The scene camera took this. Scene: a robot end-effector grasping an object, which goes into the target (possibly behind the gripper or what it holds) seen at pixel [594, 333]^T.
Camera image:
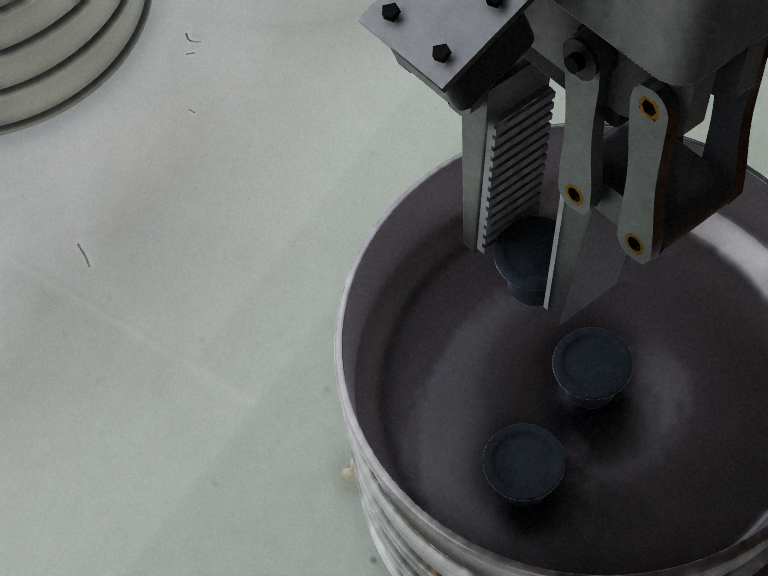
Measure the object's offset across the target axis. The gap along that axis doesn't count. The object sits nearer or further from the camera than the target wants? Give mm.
Further, 5 mm.
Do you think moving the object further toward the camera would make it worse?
No
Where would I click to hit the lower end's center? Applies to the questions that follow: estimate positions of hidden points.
(535, 283)
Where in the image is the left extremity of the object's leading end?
(507, 282)
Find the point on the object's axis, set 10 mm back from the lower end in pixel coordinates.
(536, 264)
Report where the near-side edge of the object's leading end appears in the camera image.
(534, 307)
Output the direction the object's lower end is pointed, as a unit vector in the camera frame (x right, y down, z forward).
[0.05, 0.55, 0.83]
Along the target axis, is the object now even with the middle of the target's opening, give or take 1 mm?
no
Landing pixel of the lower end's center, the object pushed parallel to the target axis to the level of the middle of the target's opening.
(535, 314)
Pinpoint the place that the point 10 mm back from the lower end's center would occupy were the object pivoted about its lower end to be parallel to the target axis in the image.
(536, 265)
